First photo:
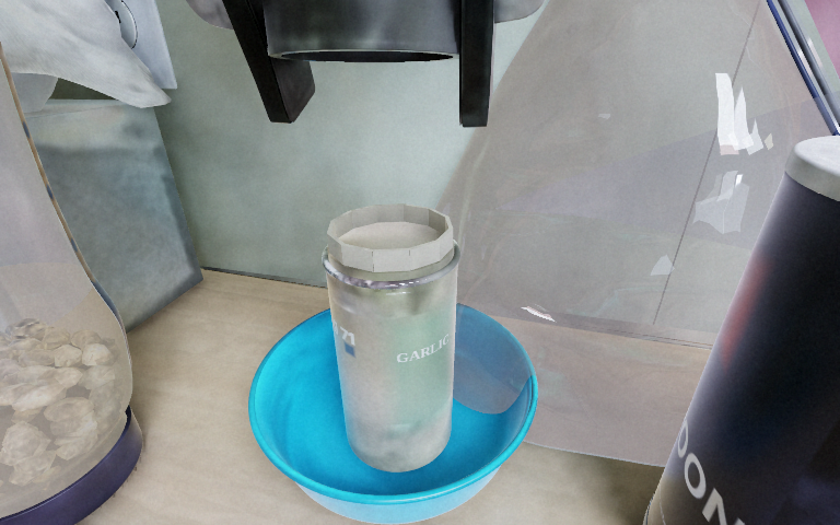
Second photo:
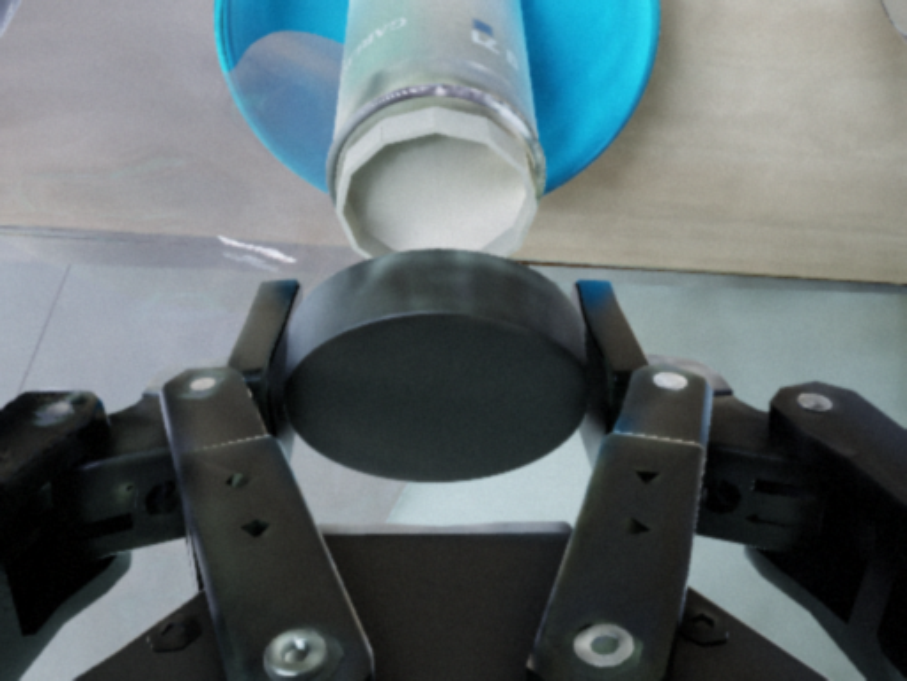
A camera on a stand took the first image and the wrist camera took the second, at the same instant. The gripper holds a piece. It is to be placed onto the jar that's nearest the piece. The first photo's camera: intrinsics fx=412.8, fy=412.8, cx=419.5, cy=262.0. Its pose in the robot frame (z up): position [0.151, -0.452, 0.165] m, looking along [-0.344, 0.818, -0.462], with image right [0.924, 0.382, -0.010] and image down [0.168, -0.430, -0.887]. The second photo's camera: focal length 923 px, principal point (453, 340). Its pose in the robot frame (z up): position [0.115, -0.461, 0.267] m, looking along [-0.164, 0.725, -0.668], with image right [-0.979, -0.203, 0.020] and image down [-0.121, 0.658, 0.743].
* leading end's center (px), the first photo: (369, 57)
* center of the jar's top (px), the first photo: (390, 224)
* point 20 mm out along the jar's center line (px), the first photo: (387, 167)
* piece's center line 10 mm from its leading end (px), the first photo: (367, 13)
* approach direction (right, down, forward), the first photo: [0.01, 0.89, 0.46]
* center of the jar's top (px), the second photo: (436, 211)
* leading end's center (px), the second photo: (436, 348)
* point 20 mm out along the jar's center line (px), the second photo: (437, 275)
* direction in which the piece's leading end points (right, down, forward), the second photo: [-0.03, -0.79, 0.61]
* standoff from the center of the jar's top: 53 mm
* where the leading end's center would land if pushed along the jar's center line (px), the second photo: (434, 158)
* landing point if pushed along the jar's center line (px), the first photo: (380, 241)
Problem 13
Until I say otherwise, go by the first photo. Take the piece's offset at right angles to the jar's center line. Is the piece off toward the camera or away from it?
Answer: toward
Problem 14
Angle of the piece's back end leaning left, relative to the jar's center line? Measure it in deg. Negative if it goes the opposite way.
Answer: -1
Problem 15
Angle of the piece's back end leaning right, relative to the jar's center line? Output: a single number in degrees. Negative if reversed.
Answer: 1
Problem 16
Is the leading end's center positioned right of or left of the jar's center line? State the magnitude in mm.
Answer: left, 4 mm
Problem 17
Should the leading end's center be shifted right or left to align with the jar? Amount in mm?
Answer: right, 4 mm
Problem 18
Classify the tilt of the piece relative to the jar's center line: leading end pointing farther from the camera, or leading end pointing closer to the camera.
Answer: closer
